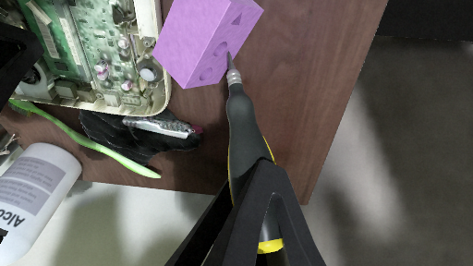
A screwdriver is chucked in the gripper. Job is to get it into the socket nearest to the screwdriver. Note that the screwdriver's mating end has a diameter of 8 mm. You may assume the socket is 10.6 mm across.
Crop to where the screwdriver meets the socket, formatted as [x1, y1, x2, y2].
[180, 10, 280, 110]
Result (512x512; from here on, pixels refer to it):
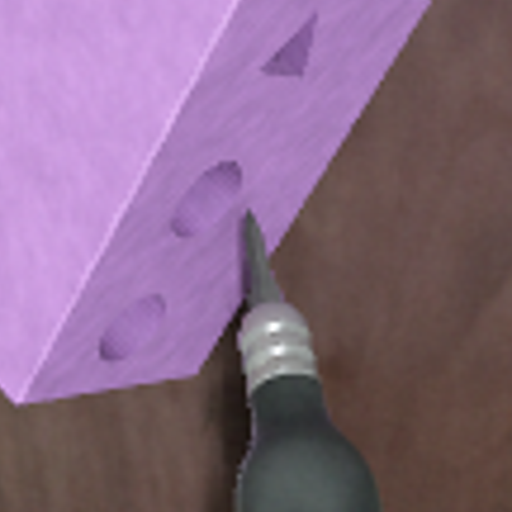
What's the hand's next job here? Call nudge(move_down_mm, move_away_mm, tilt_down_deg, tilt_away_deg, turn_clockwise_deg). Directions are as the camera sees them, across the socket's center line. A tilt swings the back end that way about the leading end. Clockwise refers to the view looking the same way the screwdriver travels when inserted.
nudge(2.5, -0.3, -26, 19, 0)
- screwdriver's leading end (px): [249, 211]
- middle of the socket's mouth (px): [207, 200]
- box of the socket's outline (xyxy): [171, 162, 242, 238]
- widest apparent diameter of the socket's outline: 93 px
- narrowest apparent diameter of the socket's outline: 44 px
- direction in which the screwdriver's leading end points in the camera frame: [-0.17, -0.90, 0.39]
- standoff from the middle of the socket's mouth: 5 mm
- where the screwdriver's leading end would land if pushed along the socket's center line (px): [222, 185]
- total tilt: 32 deg
